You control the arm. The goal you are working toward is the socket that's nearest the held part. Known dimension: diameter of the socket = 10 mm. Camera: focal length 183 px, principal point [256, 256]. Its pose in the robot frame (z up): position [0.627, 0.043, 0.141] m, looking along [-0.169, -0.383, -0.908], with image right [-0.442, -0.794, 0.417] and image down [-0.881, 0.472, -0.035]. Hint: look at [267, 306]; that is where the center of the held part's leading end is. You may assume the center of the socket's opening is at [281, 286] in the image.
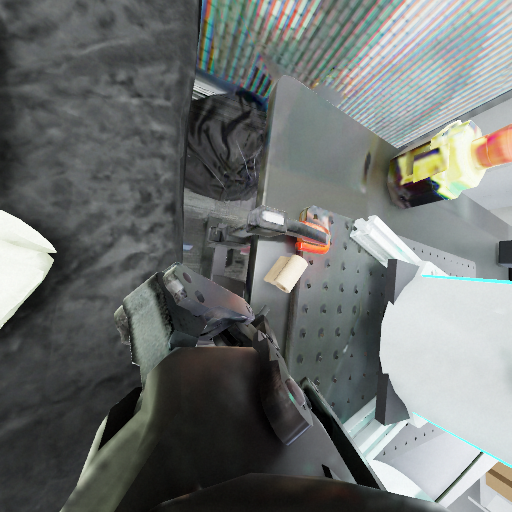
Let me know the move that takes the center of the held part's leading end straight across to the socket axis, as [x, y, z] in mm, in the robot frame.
[0.3, 0.1, 0.1]

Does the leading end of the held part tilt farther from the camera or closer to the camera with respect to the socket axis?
farther

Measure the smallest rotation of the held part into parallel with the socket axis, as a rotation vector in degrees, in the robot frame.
[-7, -3, 5]

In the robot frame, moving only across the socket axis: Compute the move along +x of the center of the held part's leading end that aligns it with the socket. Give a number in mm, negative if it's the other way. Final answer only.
0.3

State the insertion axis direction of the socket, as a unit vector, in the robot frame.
[0.34, -0.94, 0.00]

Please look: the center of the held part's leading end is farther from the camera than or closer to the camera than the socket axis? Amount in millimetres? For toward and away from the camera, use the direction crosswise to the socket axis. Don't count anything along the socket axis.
Hard to tell from this view: somewhere between 11.0 mm closer and 4.0 mm farther. I'd look again from closer, or from another side.

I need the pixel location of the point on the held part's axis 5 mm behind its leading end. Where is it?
[264, 311]

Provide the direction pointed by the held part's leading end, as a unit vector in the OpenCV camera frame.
[0.60, -0.66, 0.45]

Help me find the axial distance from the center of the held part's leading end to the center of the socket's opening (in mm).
22.1 mm

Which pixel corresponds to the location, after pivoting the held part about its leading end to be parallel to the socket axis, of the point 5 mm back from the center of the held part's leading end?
[264, 311]

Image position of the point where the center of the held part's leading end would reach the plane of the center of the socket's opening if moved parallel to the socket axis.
[281, 287]
